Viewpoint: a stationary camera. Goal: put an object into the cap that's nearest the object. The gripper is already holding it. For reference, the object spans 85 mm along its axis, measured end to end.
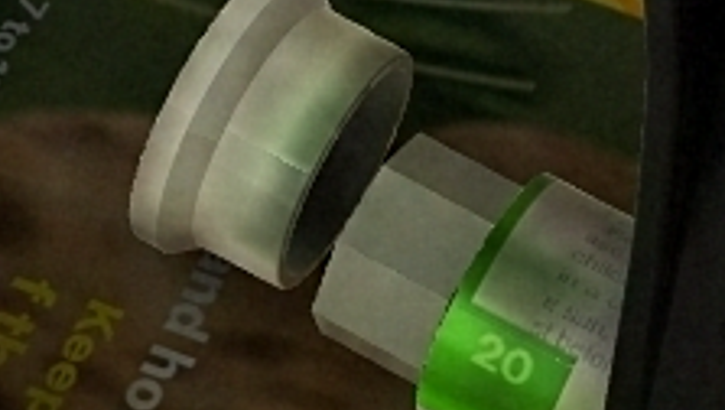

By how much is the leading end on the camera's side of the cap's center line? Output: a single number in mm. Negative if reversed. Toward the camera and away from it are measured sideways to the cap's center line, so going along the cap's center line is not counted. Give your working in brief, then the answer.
Leading end at (369, 232), cap at (347, 171)
Gap along the axis ≈ 6.0 mm
Pushed straight in, it lands at (321, 206)
Its miss has a component of 6.7 px toward the camera
Scale that way ≈ 2.02 px/mm
Offset = 6.7 / 2.02 = 3.3 mm
=> 3.3
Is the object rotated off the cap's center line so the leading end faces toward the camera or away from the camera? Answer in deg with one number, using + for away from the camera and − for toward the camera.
1
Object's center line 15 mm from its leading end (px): (491, 297)
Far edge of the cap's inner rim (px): (368, 183)
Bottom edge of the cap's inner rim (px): (290, 276)
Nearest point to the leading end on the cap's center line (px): (395, 197)
